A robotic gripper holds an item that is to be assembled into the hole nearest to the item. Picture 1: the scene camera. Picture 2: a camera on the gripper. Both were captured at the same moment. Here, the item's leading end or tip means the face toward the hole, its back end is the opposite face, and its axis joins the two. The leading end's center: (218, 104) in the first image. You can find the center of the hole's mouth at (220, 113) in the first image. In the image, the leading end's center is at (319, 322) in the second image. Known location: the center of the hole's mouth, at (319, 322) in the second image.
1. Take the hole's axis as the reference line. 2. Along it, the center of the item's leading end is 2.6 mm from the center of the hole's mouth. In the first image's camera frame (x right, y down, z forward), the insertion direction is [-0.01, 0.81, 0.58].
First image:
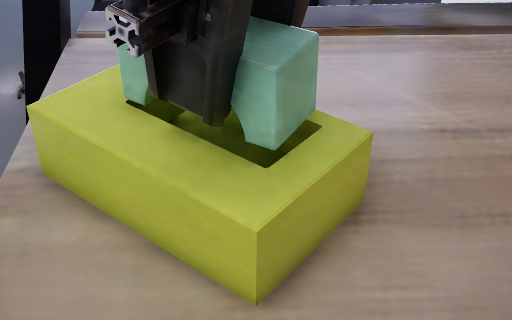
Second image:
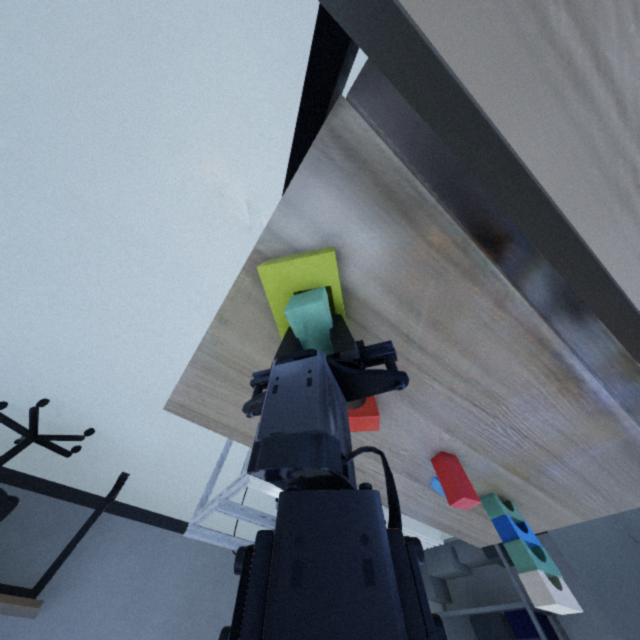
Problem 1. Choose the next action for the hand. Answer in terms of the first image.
Roll the item 8° clockwise, as seen from its back end. Move the item 1.9 mm toward the viewer. Then slide it straight in.
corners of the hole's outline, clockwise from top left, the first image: (123, 102), (186, 69), (324, 125), (266, 169)
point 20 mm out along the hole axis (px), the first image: (219, 61)
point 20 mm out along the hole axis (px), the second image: (318, 334)
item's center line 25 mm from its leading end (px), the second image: (318, 338)
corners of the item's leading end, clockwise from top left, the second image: (291, 295), (324, 285), (345, 345), (316, 352)
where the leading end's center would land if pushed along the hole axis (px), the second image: (320, 320)
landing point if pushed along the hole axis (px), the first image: (219, 110)

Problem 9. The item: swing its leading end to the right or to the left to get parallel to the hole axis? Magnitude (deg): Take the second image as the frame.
left, 1°
